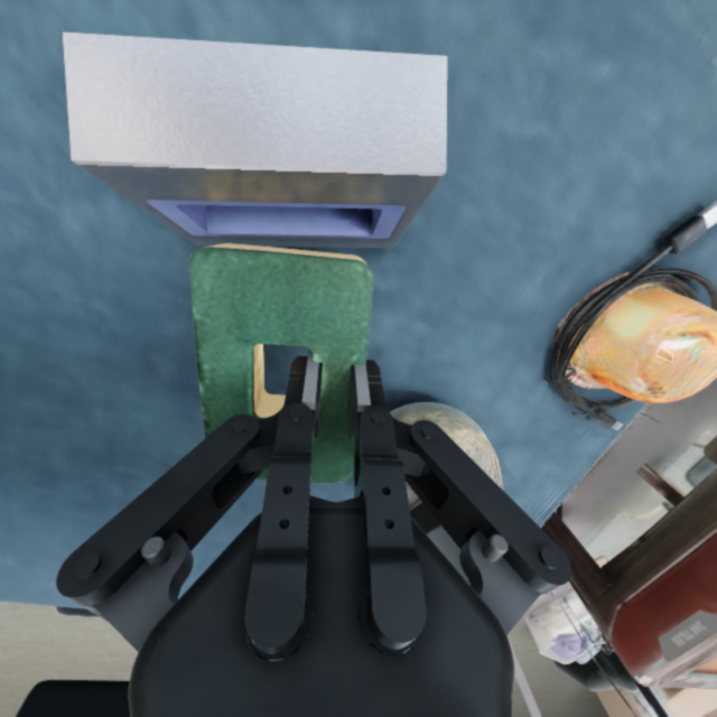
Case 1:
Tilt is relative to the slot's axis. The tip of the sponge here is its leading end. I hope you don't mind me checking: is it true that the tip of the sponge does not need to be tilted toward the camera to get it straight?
Yes
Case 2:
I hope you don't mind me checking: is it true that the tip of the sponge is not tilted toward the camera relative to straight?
No
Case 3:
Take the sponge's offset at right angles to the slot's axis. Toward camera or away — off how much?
3.4 mm away from the camera.
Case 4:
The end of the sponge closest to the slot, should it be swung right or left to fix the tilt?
It should be swung left.
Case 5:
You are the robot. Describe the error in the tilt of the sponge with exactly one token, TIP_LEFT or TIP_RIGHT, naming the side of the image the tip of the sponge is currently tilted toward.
TIP_RIGHT
